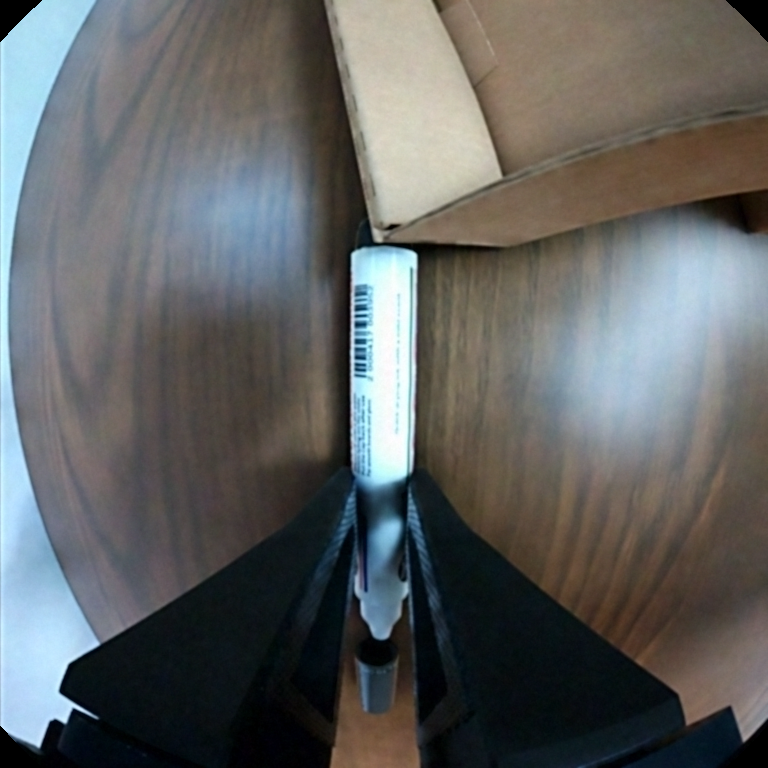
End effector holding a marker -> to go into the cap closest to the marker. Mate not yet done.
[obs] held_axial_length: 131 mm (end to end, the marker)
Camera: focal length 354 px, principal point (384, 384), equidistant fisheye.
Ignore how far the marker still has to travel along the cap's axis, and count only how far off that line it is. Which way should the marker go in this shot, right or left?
It should go left.

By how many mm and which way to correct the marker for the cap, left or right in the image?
1.5 mm left

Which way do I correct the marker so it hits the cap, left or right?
left
